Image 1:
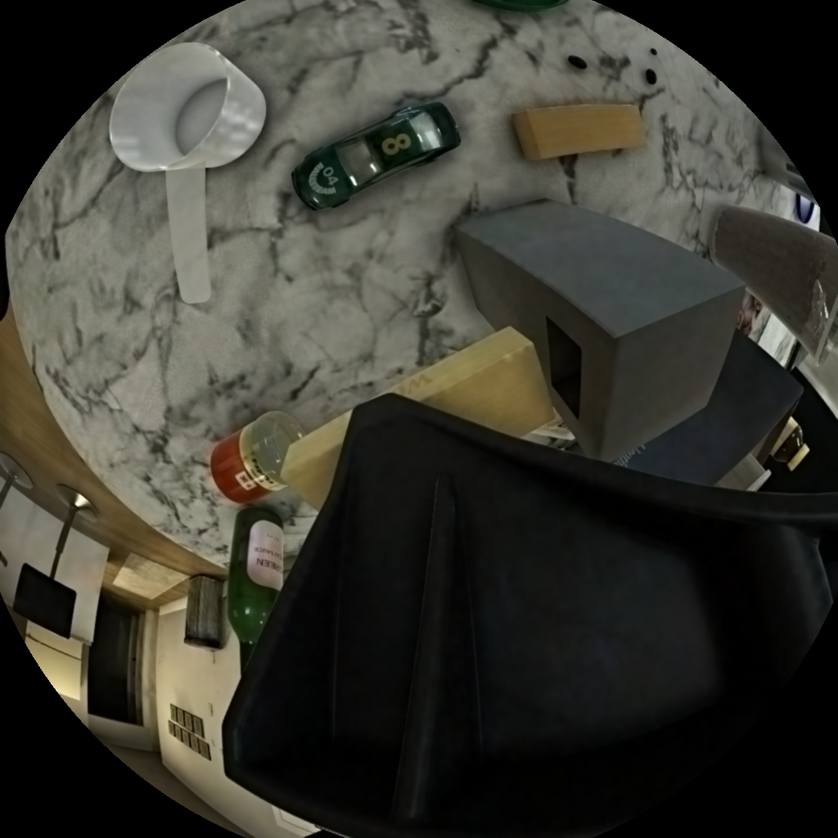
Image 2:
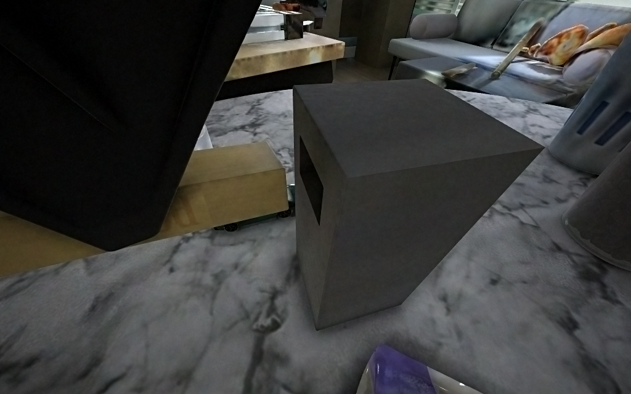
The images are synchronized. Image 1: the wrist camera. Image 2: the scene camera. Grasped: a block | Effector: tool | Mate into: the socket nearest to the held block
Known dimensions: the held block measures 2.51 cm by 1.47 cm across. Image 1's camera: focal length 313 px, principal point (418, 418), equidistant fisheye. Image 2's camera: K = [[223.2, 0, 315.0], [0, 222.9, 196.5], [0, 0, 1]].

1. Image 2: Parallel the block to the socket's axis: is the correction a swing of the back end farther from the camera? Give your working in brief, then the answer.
Leading end at (277, 172)
50 mm back along its center line: (97, 205)
If it were straight, that would be at (105, 196)
The difference has a component of 10.8 px closer to the camera
At about 2.46 px/mm, that's 10.8 / 2.46 = 4.4 mm
Its back end leans asin(4.4 / 50) = 5° that way, so its leading end points farther from the camera
Answer: yes

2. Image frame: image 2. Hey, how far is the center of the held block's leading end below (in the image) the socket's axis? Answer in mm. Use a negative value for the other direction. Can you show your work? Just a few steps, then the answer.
Leading end at (277, 172), socket at (309, 178)
Gap along the axis ≈ 10.0 mm
Pushed straight in, it lands at (306, 168)
Its miss has a component of 10.2 px up in the image
Scale that way ≈ 2.91 px/mm
Offset = 10.2 / 2.91 = 3.5 mm
Answer: -3.5

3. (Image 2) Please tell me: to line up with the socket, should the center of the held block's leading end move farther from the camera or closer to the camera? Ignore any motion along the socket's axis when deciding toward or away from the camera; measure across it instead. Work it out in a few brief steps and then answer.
Image 2: leading end at (277, 172), socket at (309, 178)
Image 1: leading end at (534, 372), socket at (564, 369)
Let g be the gap along the axis, d the offset away from image 2's camera, and s the offset downward in image 2
s ≈ -3.5 mm
In image 2 it looks 10.4 mm out along the axis: 0.98 g + 0.21 d = 10.4
In image 1 it looks -2.5 mm across the axis (down is positive): -0.99 d - 0.11 s = -2.5
Solving: g = 10.0 mm, d = 2.9 mm
Answer: closer

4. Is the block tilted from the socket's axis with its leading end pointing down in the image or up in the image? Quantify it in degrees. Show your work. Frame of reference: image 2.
Leading end at (277, 172)
50 mm back along its center line: (97, 205)
If it were straight, that would be at (105, 196)
The difference has a component of 7.3 px down in the image
At about 3.59 px/mm, that's 7.3 / 3.59 = 2.0 mm
Its back end leans asin(2.0 / 50) = 2° that way, so its leading end points up in the image
Answer: 2° up

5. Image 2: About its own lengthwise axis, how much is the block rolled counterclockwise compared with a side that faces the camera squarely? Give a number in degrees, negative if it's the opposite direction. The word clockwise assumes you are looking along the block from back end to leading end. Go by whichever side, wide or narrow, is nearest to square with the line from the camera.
-27

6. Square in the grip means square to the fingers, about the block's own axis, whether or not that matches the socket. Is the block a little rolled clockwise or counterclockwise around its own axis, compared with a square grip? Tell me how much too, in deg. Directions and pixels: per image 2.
12° counterclockwise

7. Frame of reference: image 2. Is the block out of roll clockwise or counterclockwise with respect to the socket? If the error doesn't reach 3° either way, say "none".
counterclockwise

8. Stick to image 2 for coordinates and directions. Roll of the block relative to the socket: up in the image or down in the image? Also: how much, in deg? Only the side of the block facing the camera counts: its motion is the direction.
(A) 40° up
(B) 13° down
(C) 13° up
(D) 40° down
C
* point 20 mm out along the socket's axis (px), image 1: (503, 395)
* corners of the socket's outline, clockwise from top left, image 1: (545, 314), (581, 348), (578, 421), (551, 384)
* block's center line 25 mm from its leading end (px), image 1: (453, 413)
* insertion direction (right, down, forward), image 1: [0.92, -0.38, -0.11]
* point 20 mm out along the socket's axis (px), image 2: (248, 187)
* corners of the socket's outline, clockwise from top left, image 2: (299, 133), (323, 187), (319, 227), (299, 173)
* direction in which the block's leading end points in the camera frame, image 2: [0.93, -0.21, 0.31]
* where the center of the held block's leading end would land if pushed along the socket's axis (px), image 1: (565, 359)
